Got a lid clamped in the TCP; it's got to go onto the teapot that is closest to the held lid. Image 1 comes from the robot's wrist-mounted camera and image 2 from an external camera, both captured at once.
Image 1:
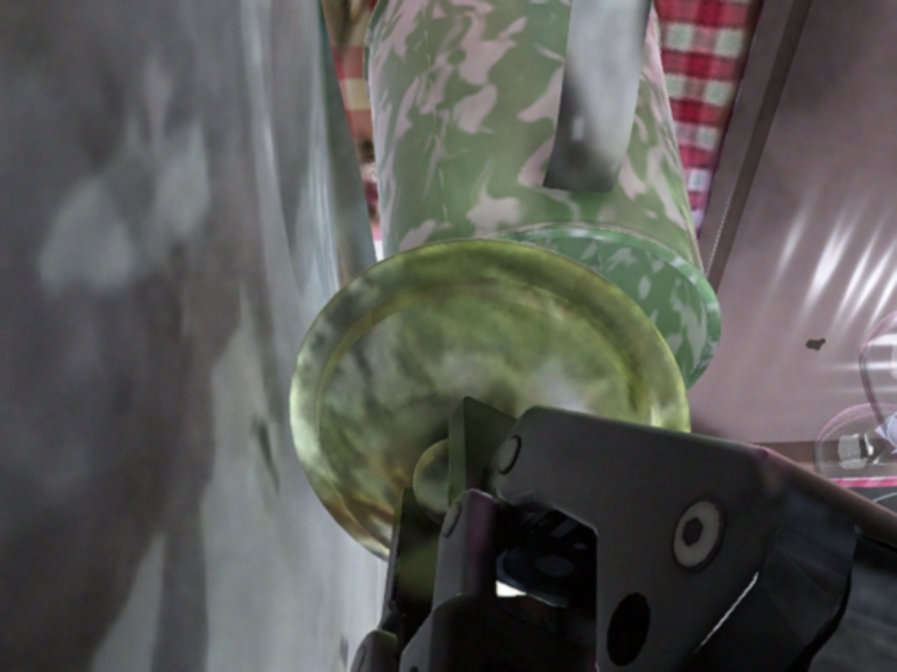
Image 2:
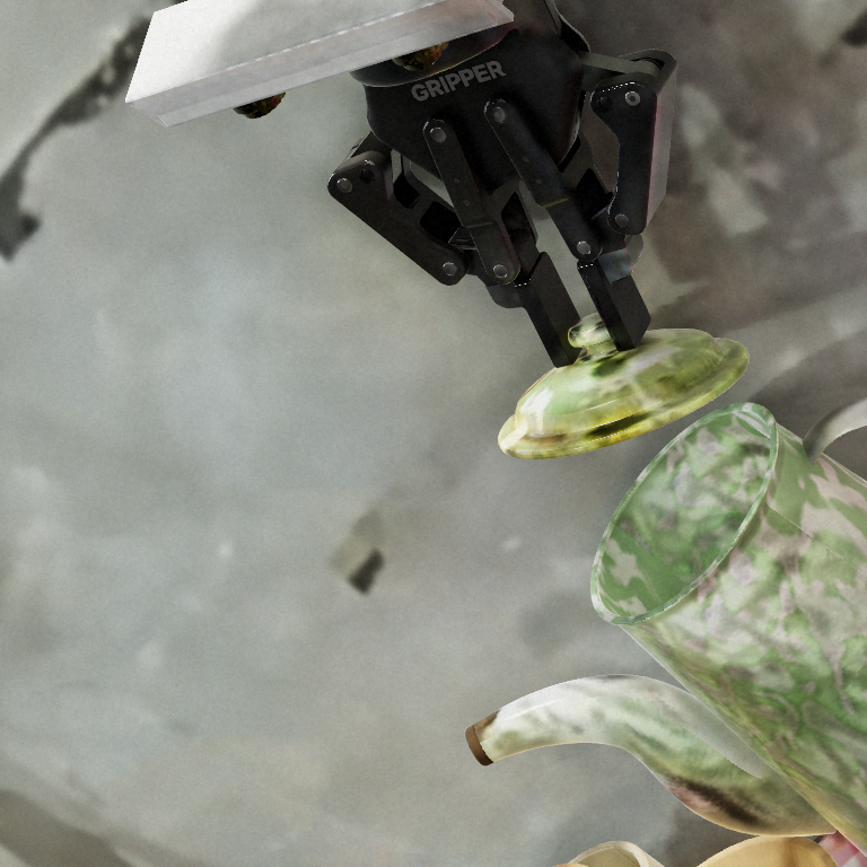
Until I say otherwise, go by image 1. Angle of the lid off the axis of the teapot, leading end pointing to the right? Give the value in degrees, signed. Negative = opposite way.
+6

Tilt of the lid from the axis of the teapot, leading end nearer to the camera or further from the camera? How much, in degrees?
30° further

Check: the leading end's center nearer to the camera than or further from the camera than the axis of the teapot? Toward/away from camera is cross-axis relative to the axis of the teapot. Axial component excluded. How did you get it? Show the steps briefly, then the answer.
Image 1: leading end at x=483, y=426, teapot at x=550, y=353
Image 2: leading end at x=624, y=402, teapot at x=681, y=510
Let g be the gap along the axis, d the offset away from image 1's camera, and s the offset to the right in image 1
s ≈ -20.0 mm
In image 1 it looks 15.7 mm out along the axis: 0.76 g + 0.64 d + 0.04 s = 15.7
In image 2 it looks -18.1 mm across the axis (down is positive): 1.0 d + 0.08 s = -18.1
Solving: g = 35.6 mm, d = -16.5 mm
=> Nearer
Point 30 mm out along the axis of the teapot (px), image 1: x=562, y=438
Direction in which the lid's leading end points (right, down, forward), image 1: [0.16, -0.32, 0.93]
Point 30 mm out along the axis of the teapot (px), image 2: x=620, y=463
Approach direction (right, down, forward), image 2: [0.74, 0.57, 0.35]
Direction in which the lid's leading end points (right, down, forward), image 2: [0.35, 0.90, 0.25]
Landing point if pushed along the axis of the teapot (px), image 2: x=695, y=458
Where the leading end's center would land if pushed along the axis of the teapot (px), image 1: x=476, y=322

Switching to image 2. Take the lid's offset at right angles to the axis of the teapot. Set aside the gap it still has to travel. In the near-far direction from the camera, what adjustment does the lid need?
Move it nearer the camera.

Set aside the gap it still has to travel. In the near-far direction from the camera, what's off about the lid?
It's too far from the camera.
